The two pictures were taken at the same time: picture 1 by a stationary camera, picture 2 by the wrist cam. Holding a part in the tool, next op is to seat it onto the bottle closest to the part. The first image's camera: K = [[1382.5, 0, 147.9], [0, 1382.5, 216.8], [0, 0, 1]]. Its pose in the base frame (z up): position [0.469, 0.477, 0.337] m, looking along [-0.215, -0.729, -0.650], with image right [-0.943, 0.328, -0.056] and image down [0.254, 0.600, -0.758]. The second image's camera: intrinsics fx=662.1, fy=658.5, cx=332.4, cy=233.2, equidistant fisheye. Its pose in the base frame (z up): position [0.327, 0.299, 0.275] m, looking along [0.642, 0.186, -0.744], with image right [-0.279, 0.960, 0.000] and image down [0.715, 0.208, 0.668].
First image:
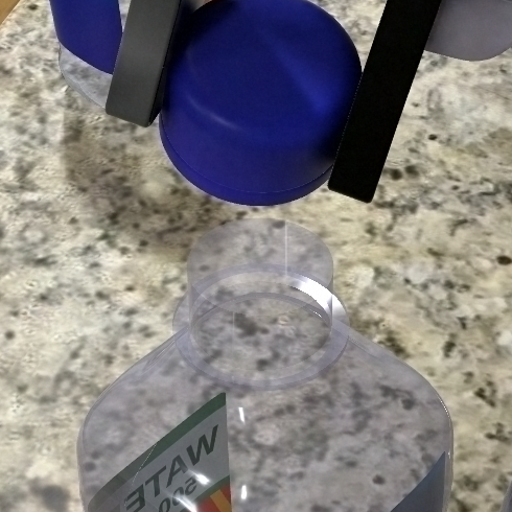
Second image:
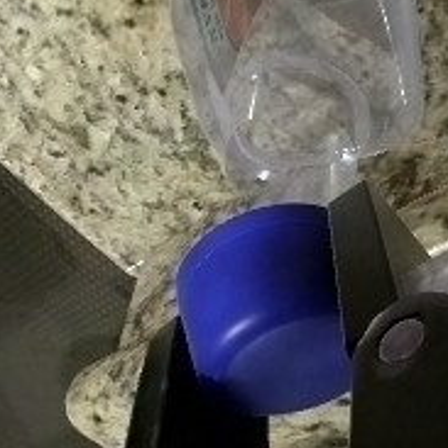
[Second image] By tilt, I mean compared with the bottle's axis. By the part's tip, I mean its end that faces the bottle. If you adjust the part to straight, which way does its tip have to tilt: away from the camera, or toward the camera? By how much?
Away from the camera, 3 degrees
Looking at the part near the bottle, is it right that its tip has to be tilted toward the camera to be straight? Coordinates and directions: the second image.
No
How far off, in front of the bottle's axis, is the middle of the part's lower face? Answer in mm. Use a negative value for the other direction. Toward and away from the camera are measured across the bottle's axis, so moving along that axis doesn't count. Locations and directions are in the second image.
-0.4
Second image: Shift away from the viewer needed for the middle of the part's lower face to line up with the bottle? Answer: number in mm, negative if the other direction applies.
-0.4
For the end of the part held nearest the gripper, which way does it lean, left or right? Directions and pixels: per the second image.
right
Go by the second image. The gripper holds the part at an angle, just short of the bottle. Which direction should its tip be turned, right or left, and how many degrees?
Right, 19 degrees
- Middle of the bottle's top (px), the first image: x=260, y=264
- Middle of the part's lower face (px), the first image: x=252, y=126
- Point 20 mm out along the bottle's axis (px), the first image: x=259, y=175
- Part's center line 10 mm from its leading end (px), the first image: x=261, y=89
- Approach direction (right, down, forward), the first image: [0.06, 0.76, 0.65]
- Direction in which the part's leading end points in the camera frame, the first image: [-0.07, 0.52, 0.85]
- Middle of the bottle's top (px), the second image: x=289, y=164
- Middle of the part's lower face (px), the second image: x=271, y=274
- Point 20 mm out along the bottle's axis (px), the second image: x=283, y=233
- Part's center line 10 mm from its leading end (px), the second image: x=288, y=323
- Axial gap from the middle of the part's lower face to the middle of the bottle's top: 29.3 mm
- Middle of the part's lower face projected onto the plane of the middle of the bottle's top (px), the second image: x=281, y=165
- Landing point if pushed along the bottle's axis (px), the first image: x=253, y=260
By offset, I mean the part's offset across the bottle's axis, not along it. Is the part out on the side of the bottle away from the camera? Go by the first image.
Yes
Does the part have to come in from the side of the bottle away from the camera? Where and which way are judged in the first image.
Yes
